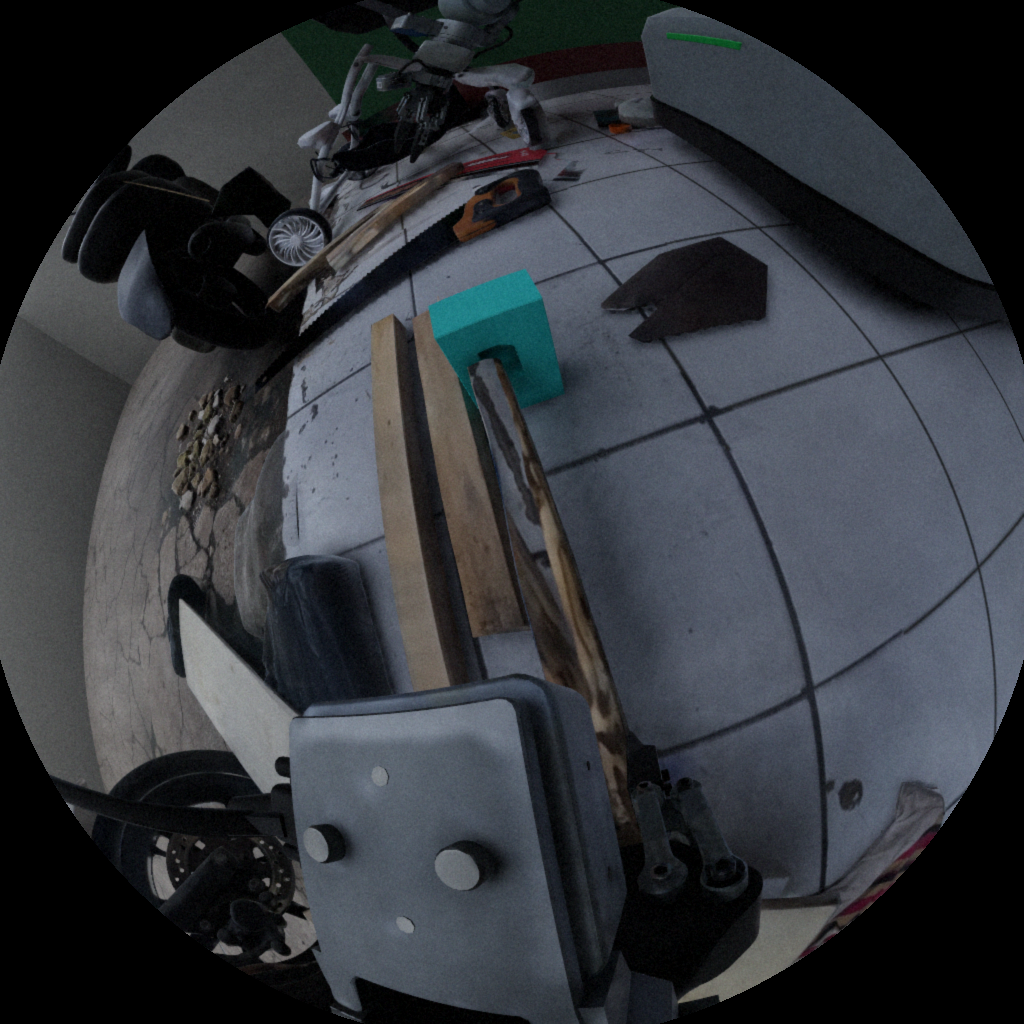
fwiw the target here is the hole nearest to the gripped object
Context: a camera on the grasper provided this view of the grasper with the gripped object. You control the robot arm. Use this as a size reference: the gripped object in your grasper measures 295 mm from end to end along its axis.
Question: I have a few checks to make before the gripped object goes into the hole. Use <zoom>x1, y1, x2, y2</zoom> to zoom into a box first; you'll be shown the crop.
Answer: <zoom>400, 310, 640, 550</zoom>
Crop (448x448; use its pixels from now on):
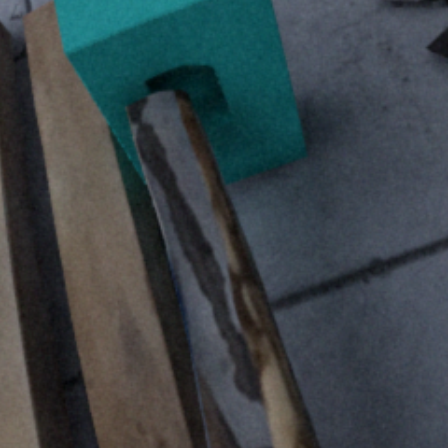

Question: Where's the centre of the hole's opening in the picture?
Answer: (189, 102)

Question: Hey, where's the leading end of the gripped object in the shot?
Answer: (166, 122)

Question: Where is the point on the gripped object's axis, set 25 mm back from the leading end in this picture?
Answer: (185, 179)

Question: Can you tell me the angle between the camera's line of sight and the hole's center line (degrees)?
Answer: 46.8

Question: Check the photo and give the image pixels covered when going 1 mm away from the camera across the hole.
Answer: 2.0

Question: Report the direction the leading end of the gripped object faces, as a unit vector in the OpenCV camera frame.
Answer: [-0.27, -0.91, 0.31]

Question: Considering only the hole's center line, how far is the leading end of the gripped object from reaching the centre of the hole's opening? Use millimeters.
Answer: 5 mm

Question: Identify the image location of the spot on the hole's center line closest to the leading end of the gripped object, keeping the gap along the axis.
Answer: (193, 112)

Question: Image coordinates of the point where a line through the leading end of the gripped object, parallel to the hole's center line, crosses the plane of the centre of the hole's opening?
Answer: (163, 112)

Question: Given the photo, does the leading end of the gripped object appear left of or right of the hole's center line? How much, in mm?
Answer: 9 mm left

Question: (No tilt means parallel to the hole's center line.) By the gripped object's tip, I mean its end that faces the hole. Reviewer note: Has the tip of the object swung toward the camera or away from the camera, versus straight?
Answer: The tip has swung 2.9° toward the camera.

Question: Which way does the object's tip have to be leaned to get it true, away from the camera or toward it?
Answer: Away

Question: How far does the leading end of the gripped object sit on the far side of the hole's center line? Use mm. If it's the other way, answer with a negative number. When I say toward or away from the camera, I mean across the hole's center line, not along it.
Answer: 0

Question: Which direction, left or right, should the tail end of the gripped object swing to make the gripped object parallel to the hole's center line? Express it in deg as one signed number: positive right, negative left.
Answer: -0.3

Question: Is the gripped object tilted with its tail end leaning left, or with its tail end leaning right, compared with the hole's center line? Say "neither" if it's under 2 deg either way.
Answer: neither
